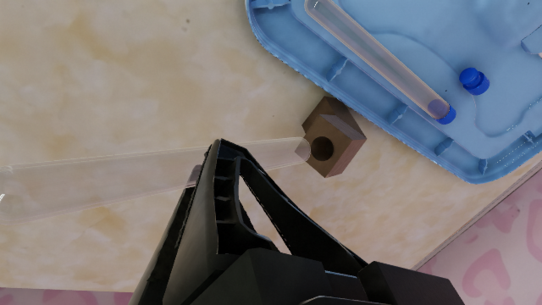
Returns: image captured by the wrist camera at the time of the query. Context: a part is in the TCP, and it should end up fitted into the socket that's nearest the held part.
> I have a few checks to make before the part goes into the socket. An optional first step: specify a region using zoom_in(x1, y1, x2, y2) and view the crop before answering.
zoom_in(220, 70, 340, 190)
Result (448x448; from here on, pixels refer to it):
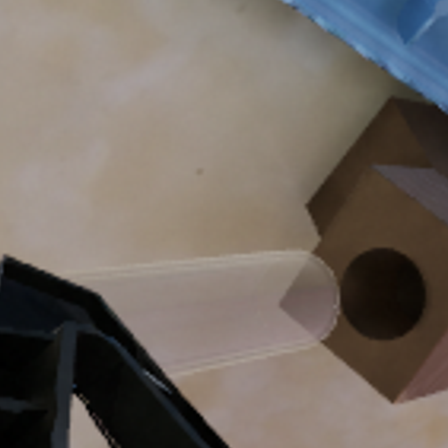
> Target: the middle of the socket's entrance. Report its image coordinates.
(381, 294)
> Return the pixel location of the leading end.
(295, 299)
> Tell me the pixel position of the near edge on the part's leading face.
(339, 294)
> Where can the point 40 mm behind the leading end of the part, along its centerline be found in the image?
(149, 322)
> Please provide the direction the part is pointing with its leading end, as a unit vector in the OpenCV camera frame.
[0.53, -0.08, 0.84]
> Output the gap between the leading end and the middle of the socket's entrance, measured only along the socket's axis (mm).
28.2 mm
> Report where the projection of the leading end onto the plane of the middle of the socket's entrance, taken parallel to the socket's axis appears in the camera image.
(372, 290)
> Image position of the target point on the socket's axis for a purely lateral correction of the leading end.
(305, 303)
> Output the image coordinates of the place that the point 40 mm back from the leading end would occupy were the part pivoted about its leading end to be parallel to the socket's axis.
(148, 316)
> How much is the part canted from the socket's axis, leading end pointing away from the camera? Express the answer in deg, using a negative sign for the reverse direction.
-0.1
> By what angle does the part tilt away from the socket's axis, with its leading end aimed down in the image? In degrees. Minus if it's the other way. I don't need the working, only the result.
-1.1
